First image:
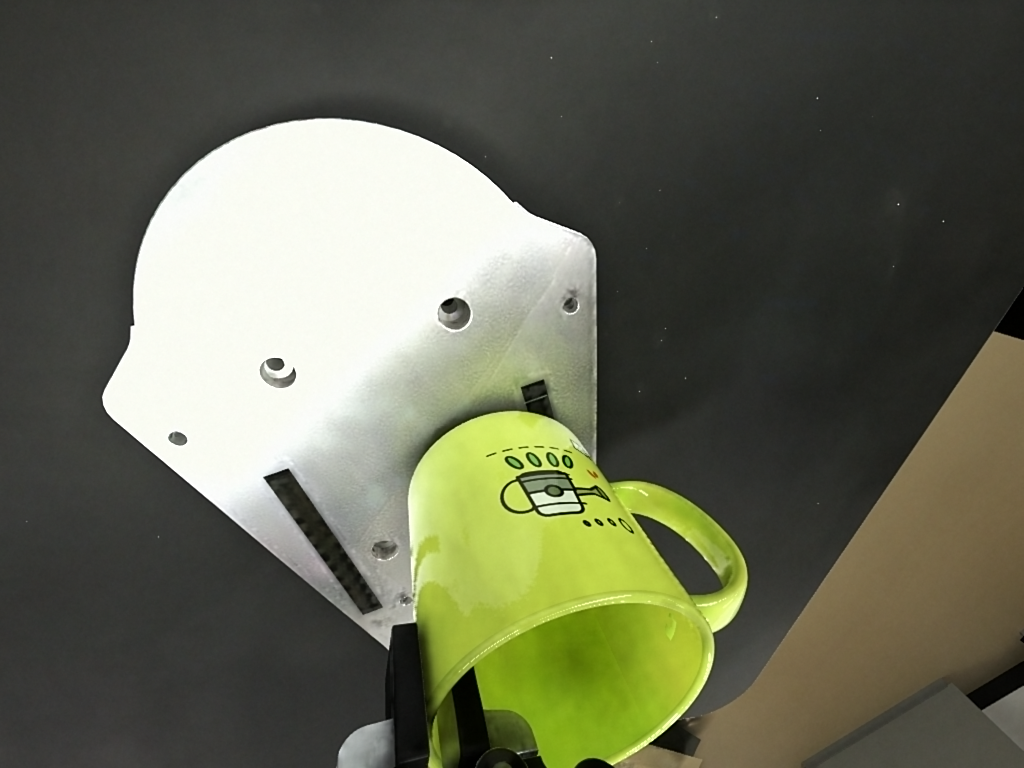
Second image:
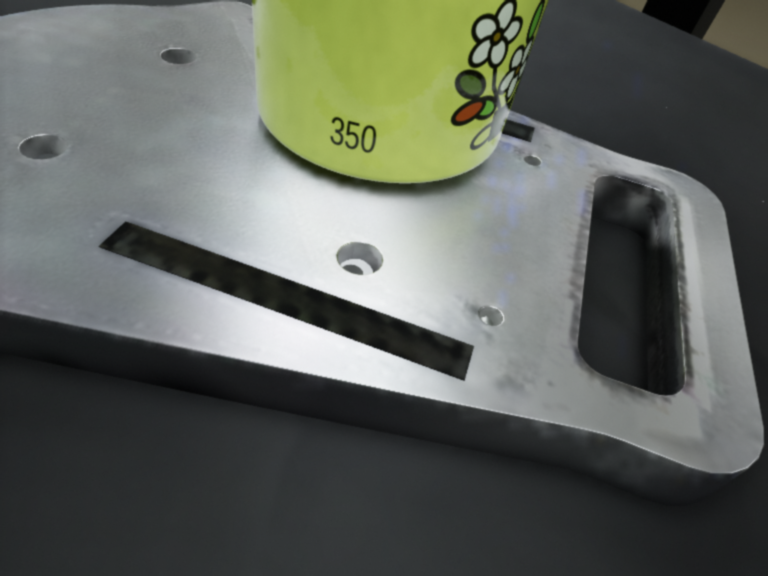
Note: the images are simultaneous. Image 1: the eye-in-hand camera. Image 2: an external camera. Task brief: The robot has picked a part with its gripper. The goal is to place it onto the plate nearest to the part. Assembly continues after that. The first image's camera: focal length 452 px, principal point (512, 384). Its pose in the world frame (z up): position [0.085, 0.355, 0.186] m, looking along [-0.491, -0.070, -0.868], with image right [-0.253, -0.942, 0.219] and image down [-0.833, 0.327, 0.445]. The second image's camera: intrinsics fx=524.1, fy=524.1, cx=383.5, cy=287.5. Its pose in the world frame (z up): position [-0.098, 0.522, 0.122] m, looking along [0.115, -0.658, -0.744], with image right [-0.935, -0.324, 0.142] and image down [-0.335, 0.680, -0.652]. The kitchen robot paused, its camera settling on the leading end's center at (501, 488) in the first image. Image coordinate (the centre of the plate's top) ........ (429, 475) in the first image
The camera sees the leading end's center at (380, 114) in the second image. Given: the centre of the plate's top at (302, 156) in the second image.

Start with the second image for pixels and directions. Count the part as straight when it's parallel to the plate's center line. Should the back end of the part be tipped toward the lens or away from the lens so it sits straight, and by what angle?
Toward the lens, 2°

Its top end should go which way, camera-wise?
Toward the camera.

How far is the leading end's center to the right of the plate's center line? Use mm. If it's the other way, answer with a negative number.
24.5

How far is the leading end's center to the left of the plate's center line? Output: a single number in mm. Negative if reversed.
-24.5

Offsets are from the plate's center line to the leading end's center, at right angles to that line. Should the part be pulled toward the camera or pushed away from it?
pulled

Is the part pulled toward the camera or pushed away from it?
pushed

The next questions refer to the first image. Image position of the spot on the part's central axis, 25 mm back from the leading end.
(514, 526)

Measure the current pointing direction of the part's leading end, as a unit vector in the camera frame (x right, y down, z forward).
[-0.24, -0.43, 0.87]

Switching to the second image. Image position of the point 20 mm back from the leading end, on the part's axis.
(388, 57)

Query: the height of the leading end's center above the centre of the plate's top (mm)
5.8

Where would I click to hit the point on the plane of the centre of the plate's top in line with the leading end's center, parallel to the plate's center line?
(378, 129)

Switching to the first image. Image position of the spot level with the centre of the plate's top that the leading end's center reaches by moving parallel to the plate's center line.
(498, 480)
